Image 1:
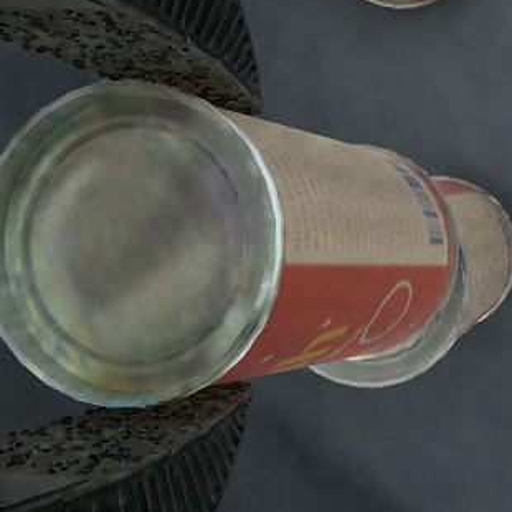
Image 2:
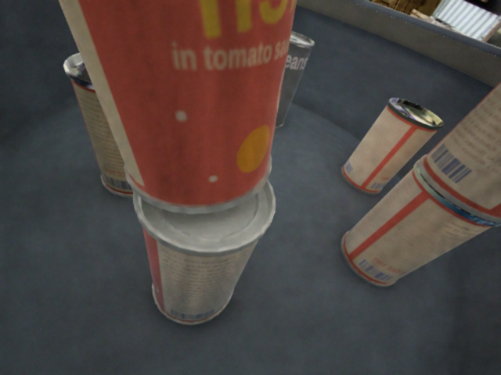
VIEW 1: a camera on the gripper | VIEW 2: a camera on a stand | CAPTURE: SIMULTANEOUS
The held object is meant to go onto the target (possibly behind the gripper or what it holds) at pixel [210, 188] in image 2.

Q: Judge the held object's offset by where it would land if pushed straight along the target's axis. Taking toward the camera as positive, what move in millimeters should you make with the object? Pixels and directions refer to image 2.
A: 7.6 mm
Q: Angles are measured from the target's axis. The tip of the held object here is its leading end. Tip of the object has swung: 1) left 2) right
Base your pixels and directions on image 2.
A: 2
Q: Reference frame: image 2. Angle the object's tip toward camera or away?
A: away
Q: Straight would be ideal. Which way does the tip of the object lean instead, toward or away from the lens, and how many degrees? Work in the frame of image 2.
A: Toward the lens, 2°
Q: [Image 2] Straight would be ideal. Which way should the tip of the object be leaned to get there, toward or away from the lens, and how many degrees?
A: Away from the lens, 2°
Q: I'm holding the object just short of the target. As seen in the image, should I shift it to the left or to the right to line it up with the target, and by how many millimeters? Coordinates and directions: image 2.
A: To the right, 4.2 mm
